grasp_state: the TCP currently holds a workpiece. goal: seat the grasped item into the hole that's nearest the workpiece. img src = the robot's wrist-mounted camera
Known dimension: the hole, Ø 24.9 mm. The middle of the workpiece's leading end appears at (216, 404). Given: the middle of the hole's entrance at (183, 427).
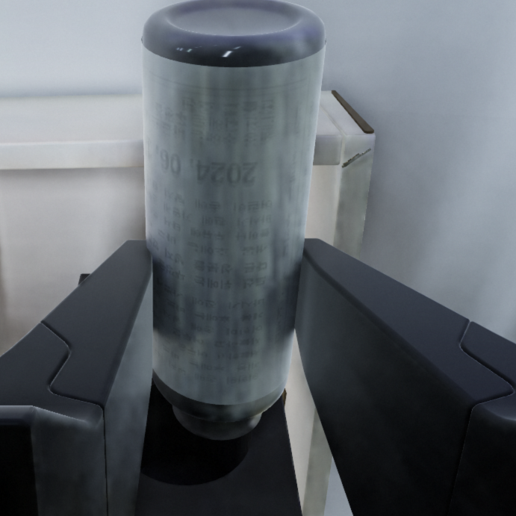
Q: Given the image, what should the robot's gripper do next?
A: Shift the workpiece 6 mm left and 1 mm away from the camera. Then push it straight in.

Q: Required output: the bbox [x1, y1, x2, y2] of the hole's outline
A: [116, 379, 251, 485]

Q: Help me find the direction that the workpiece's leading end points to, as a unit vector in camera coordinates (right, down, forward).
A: [0.04, 0.87, 0.49]

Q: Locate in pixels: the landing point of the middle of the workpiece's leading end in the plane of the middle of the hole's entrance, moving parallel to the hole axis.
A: (216, 431)
